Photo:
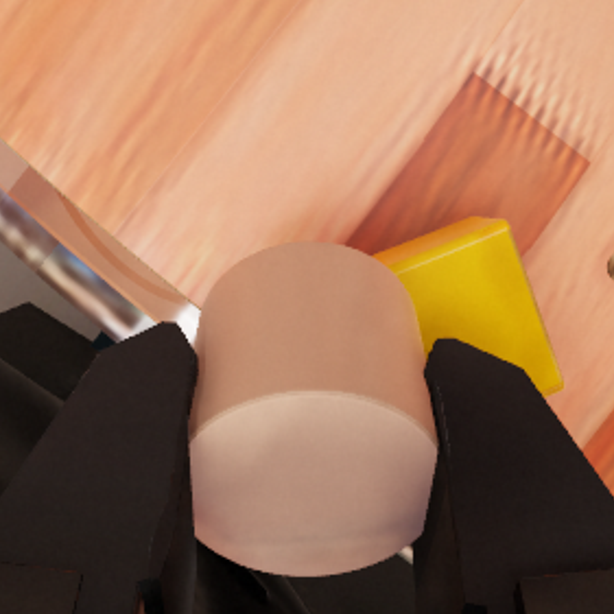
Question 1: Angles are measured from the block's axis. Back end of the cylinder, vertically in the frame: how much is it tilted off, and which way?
26.9°, down

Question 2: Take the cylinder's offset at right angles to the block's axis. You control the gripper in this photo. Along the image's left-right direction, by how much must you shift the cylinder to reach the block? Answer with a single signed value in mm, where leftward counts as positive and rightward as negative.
-19.8 mm

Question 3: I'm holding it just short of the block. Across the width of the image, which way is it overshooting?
To the left.

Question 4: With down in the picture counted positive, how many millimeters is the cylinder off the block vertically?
-3.5 mm
